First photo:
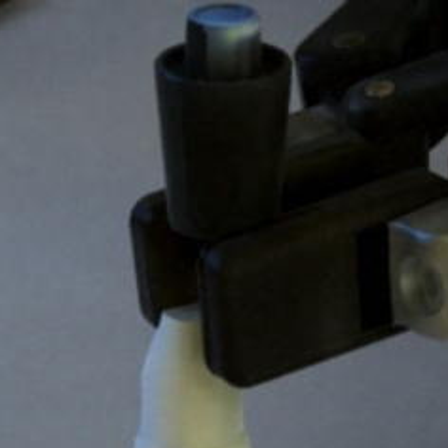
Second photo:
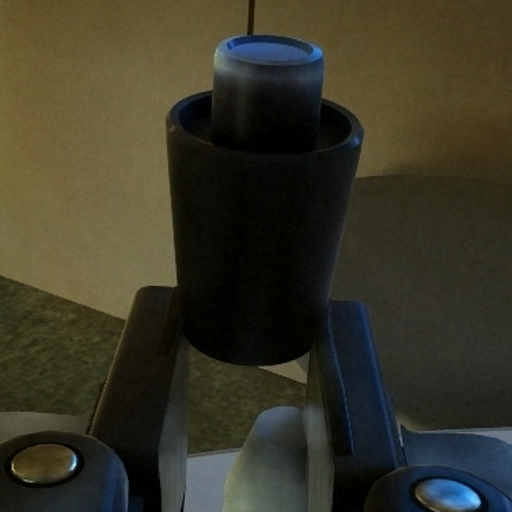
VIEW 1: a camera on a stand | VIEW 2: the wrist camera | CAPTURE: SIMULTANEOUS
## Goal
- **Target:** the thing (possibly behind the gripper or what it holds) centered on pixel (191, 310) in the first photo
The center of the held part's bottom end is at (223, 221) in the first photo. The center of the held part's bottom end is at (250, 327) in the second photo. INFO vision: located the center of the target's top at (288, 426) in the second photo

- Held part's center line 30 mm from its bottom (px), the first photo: (223, 17)
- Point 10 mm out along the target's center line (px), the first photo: (191, 245)
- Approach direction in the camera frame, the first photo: [0.03, 0.91, 0.40]
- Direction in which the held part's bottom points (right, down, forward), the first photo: [0.03, 0.92, 0.40]
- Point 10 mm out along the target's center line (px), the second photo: (295, 357)
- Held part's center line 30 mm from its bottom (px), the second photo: (270, 53)
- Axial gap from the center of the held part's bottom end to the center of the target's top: 15.0 mm
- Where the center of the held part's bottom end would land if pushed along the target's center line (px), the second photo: (243, 435)
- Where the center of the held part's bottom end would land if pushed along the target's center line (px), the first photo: (223, 319)
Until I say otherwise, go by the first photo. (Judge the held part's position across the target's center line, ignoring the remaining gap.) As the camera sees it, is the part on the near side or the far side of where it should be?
the near side
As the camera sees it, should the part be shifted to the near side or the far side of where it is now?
the far side
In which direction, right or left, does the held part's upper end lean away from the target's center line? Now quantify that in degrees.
0°
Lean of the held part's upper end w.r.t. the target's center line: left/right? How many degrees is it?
0°
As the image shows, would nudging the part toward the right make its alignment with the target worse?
Yes
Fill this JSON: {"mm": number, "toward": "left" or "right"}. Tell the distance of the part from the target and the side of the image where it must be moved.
{"mm": 4.5, "toward": "left"}
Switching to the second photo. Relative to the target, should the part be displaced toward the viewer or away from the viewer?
Away from the viewer
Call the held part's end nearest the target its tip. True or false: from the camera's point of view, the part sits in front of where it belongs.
True
